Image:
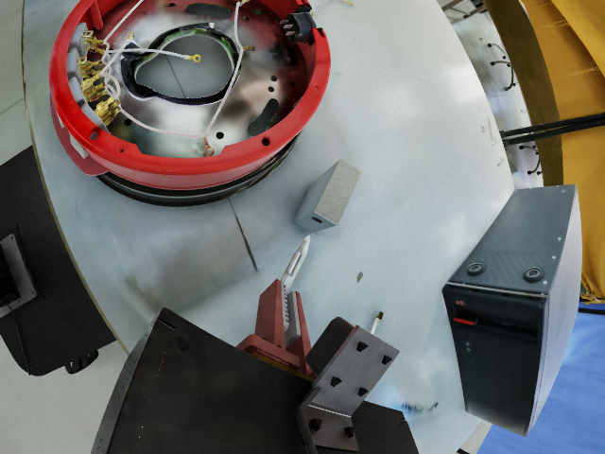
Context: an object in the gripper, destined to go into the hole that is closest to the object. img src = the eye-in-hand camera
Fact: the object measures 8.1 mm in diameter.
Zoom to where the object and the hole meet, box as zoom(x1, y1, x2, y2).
zoom(270, 170, 370, 270)
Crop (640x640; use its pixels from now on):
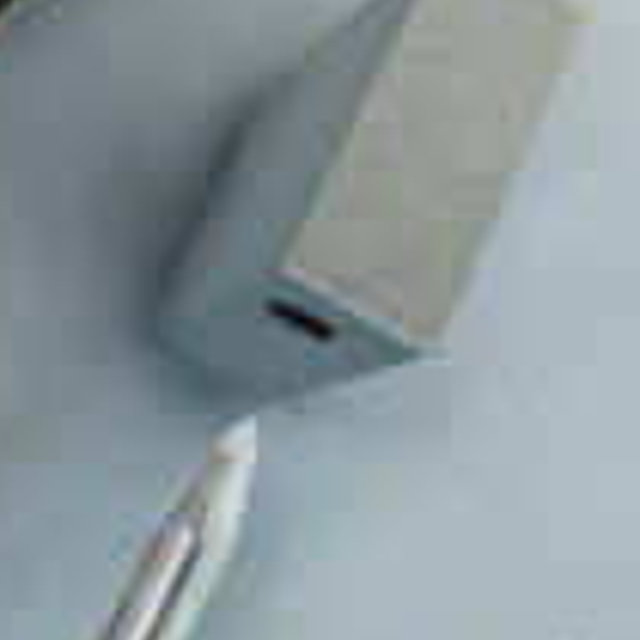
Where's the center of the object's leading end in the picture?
(252, 420)
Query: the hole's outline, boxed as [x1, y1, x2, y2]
[267, 301, 335, 339]
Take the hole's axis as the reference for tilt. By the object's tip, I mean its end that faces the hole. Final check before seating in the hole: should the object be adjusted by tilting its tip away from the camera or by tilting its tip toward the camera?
It should be adjusted by tilting its tip 11° toward the camera.
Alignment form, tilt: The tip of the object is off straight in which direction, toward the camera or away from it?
The tip is off straight by 11° away from the camera.
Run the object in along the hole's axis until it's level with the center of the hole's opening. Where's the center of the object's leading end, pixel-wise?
(301, 321)
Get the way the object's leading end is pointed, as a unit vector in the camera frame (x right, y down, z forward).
[0.43, -0.81, 0.41]
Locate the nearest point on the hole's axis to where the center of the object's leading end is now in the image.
(252, 419)
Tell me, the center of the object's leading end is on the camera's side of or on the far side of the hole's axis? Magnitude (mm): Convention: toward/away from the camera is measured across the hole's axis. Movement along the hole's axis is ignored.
Unclear from this view: probably between 10.0 mm to the camera's side and 2.0 mm to the far side. A closer look or another angle would help.
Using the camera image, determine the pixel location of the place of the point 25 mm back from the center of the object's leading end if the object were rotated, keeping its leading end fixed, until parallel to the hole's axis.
(156, 613)
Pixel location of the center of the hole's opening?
(301, 320)
